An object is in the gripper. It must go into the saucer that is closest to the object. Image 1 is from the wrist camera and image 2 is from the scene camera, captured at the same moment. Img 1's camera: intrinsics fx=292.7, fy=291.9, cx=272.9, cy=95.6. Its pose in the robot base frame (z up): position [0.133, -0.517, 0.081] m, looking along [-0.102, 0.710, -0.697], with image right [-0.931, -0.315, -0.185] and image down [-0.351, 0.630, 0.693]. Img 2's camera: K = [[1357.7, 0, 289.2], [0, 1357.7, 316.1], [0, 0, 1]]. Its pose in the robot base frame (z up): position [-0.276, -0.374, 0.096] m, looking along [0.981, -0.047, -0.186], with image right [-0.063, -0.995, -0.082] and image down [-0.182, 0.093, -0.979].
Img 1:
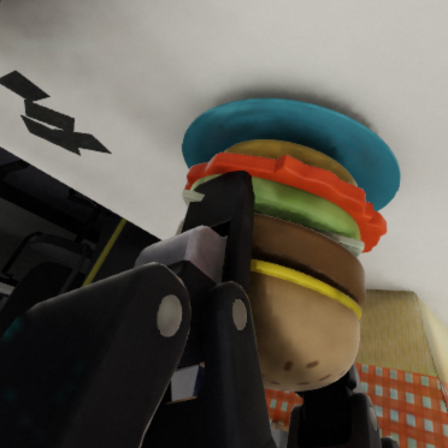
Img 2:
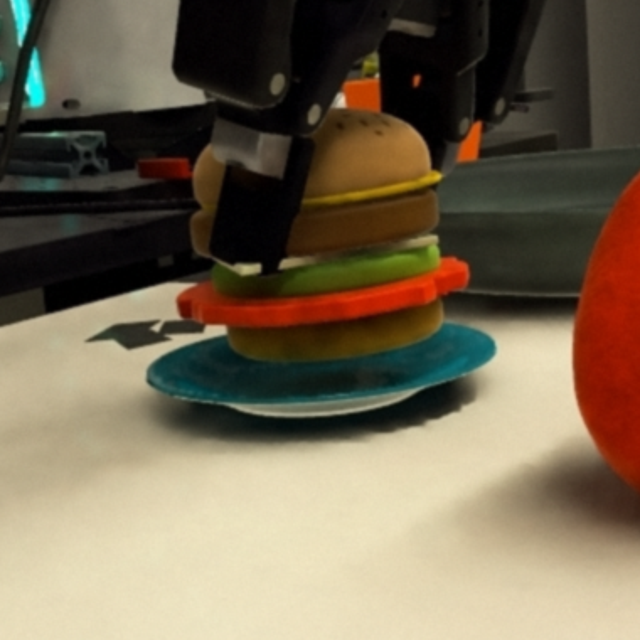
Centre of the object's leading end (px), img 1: (286, 178)
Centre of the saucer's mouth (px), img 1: (286, 177)
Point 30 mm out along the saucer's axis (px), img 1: (274, 246)
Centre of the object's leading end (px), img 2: (336, 341)
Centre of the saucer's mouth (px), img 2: (320, 355)
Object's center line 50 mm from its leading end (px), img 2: (318, 166)
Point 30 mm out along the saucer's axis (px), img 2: (311, 251)
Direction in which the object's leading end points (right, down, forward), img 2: [0.10, 0.98, 0.16]
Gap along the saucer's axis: 3.3 mm
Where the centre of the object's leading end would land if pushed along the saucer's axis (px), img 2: (336, 352)
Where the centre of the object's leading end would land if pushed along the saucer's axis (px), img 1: (287, 171)
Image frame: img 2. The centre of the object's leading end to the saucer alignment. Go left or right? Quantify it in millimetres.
Left, 4.8 mm
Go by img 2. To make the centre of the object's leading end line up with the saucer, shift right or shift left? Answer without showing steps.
Left
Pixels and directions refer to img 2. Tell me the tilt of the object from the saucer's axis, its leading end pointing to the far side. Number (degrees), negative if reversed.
-1
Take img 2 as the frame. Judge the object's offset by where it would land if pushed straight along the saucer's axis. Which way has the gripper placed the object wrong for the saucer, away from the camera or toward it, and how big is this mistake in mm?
Away from the camera, 1.8 mm.
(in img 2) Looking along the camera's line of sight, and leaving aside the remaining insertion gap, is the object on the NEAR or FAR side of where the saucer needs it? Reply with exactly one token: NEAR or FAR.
FAR
